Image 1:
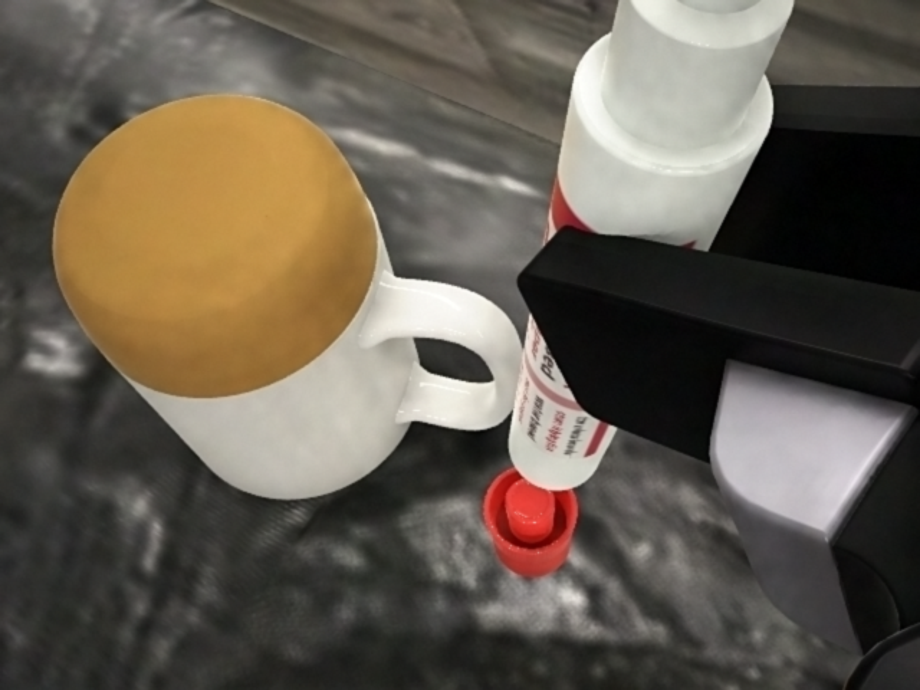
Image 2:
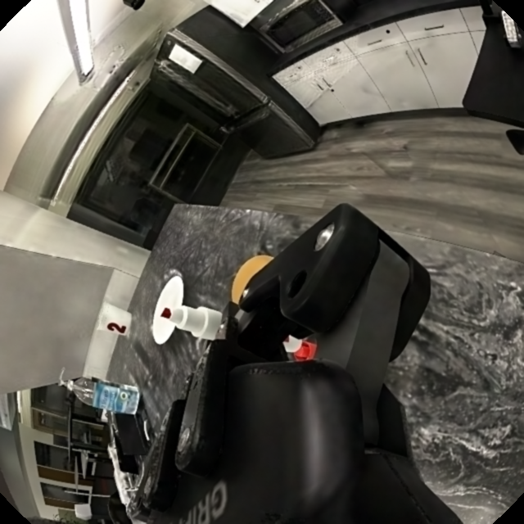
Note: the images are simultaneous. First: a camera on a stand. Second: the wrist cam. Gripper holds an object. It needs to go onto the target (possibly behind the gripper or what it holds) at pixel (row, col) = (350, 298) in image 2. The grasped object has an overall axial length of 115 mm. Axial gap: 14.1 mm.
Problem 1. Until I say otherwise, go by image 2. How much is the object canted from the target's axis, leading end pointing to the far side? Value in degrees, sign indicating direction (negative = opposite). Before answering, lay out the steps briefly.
If it were straight, the object would be seen about 40° from end-on
It's seen about 33° from end-on
Its tail end leans 40 - 33 = 7° to the near side, so its leading end points to the far side
Final answer: 7

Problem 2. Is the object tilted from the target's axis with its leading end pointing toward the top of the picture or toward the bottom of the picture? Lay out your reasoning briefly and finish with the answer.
Leading end at [293, 342]
50 mm back along its center line: [251, 334]
If it were straight, that would be at [246, 330]
The difference has a component of 2.2 px toward the bottom of the picture
At about 1.5 px/mm, that's 2.2 / 1.5 = 1.5 mm
Its tail end leans asin(1.5 / 50) = 2° that way, so its leading end points toward the top of the picture
Final answer: up

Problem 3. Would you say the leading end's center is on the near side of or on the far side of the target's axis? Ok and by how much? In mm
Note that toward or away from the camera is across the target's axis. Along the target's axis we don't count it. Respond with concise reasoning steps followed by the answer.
Image 2: leading end at [293, 342], target at [298, 350]
Image 1: leading end at [554, 446], target at [529, 500]
Let g be the gap along the axis, d the offset away from image 2's camera, and s the offset downward in image 2
s ≈ -6.4 mm
In image 2 it looks 5.7 mm out along the axis: 0.61 g + 0.79 d + 0.02 s = 5.7
In image 1 it looks 5.0 mm across the axis (right is positive): -0.97 d - 0.24 s = 5.0
Solving: g = 14.2 mm, d = -3.6 mm
Final answer: near side, 3.6 mm
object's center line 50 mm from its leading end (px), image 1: [596, 321]
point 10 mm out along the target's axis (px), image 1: [528, 483]
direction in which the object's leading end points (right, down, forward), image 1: [-0.01, 0.43, 0.90]
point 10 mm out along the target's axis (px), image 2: [291, 349]
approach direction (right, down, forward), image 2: [0.71, 0.37, 0.59]
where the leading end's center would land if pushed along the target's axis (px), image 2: [303, 344]
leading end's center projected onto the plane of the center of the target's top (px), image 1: [554, 473]

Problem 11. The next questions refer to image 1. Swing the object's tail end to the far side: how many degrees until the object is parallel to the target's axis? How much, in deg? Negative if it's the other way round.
3

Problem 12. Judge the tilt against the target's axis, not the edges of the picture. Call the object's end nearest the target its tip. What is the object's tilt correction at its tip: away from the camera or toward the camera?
The tip needs 3° toward the camera.
